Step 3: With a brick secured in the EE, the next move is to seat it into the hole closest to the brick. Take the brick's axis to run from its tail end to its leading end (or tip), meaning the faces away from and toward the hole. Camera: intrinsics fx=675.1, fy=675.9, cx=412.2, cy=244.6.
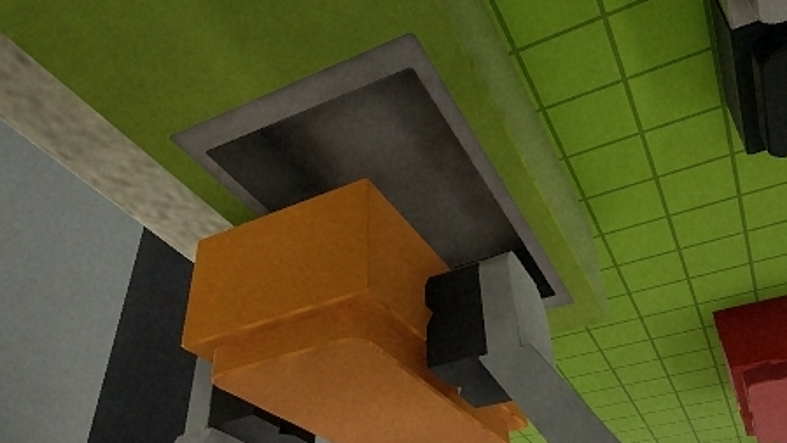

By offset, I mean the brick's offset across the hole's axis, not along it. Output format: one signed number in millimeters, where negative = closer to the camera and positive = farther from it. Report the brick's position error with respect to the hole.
10
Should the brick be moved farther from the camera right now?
No
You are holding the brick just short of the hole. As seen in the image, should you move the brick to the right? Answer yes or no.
Yes
